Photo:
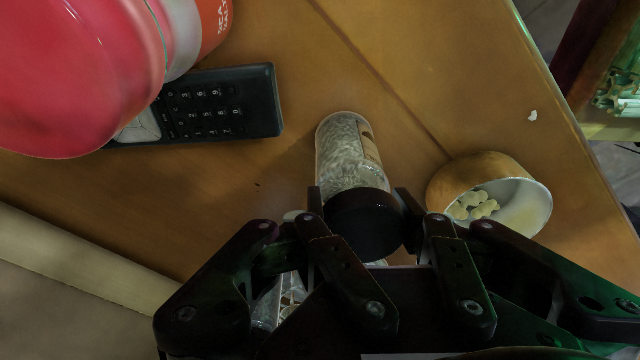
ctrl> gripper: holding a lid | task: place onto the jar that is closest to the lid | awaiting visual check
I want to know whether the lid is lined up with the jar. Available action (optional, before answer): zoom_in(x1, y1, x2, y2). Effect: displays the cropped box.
zoom_in(280, 120, 440, 280)
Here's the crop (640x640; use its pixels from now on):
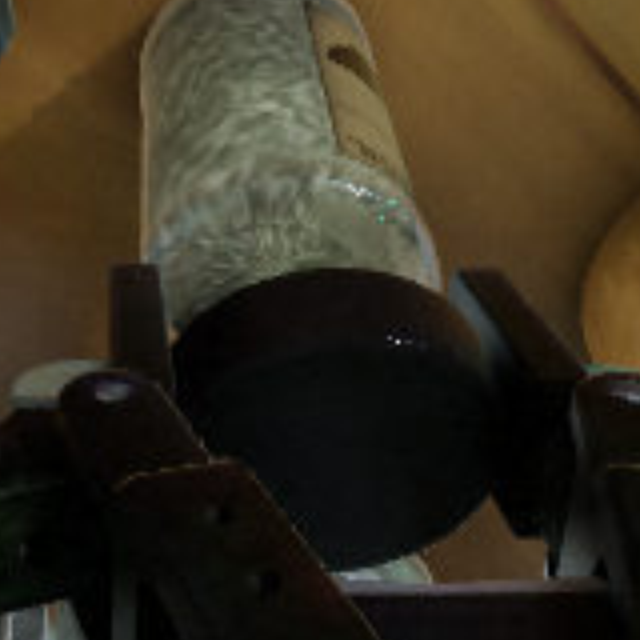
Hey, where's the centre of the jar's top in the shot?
(289, 309)
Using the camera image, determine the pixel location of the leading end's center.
(319, 395)
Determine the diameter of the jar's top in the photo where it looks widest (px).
306 px
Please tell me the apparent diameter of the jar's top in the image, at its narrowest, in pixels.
232 px
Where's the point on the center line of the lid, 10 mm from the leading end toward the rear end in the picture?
(330, 451)
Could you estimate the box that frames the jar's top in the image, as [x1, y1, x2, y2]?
[137, 182, 441, 417]
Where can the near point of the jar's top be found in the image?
(269, 185)
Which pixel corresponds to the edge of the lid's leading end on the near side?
(300, 268)
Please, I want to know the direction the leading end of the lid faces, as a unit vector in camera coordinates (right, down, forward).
[-0.03, -0.61, 0.79]
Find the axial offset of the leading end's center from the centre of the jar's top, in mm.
15.7 mm
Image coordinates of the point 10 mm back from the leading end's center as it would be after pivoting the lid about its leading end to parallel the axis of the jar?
(328, 450)
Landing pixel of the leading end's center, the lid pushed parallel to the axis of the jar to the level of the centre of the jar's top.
(306, 319)
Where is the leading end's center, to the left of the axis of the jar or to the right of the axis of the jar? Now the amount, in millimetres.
Right, 2.3 mm
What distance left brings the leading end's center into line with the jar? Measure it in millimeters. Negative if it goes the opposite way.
2.3
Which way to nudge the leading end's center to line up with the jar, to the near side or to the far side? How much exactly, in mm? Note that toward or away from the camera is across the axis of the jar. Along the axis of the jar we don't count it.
Near side, 2.4 mm
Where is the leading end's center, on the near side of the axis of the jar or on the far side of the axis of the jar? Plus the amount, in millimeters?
Far side, 2.4 mm
